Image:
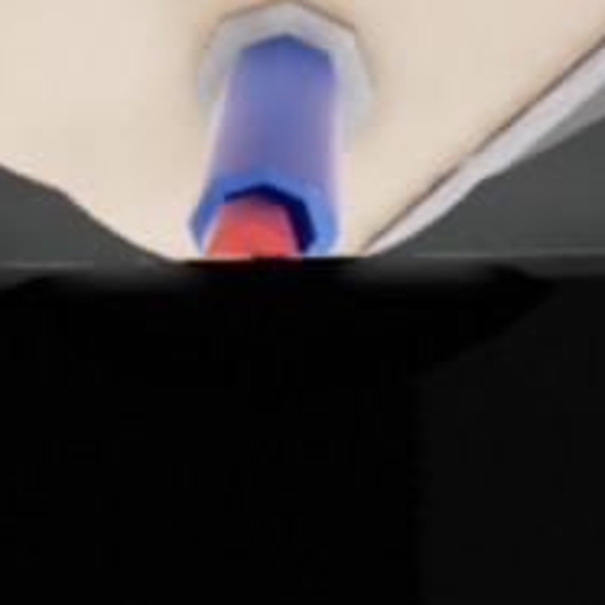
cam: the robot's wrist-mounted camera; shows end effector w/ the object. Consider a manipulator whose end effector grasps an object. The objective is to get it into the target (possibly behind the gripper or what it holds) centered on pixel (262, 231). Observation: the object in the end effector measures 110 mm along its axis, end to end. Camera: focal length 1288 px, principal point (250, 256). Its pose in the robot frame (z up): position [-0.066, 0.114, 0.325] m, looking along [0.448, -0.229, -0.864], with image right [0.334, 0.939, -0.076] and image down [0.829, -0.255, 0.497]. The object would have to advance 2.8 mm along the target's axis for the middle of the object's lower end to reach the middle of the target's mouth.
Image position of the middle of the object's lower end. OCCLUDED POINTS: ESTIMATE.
(249, 237)

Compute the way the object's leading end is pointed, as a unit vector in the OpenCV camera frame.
[0.00, -0.30, 0.95]

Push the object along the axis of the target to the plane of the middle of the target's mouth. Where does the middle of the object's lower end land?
(250, 231)

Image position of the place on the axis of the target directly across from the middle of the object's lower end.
(261, 238)

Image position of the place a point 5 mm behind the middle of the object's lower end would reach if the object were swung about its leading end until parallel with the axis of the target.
(248, 249)

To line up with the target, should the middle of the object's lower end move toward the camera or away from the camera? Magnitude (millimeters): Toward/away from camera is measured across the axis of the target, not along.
0.3 mm toward

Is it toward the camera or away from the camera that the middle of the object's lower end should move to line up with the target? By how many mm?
0.3 mm toward

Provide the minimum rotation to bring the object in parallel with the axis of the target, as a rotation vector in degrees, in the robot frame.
[8, 10, 0]

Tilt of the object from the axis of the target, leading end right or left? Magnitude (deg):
3° left

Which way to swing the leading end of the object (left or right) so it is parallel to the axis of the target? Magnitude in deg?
3° right

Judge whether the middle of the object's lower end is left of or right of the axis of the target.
Left

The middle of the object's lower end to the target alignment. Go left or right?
Right

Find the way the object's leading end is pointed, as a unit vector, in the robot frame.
[0.18, -0.14, -0.97]

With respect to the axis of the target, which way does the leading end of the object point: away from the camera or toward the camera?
Away

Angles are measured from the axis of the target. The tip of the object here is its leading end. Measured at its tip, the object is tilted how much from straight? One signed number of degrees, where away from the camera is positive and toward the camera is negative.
+13°

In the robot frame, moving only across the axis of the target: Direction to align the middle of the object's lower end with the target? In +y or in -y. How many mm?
2.4 mm +y

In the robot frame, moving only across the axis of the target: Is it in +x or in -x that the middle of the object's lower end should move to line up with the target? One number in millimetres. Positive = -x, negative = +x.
-0.8

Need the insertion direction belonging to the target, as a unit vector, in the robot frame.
[0.00, 0.00, -1.00]

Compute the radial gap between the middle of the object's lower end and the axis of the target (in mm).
2.6
